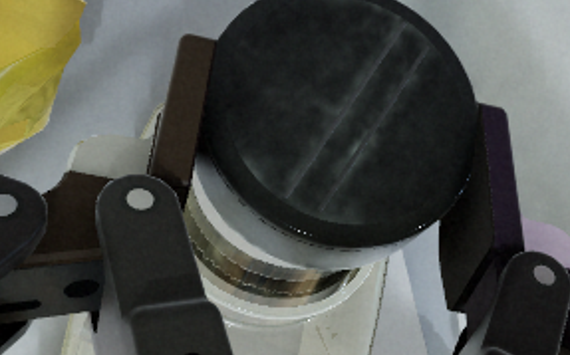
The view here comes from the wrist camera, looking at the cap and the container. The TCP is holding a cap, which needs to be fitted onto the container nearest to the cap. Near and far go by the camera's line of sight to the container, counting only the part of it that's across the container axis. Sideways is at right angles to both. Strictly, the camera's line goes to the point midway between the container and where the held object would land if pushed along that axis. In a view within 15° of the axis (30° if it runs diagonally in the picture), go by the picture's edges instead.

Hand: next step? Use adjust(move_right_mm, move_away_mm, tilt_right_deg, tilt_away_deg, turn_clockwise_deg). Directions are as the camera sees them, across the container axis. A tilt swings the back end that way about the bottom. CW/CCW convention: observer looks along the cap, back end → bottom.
adjust(-2.3, 3.1, -2, 12, 0)
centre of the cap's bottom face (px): [323, 141]
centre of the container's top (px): [291, 176]
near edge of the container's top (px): [244, 259]
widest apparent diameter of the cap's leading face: 264 px
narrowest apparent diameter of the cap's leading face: 237 px
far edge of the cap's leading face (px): [378, 45]
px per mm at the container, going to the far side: 3.6
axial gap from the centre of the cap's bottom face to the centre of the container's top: 21.1 mm
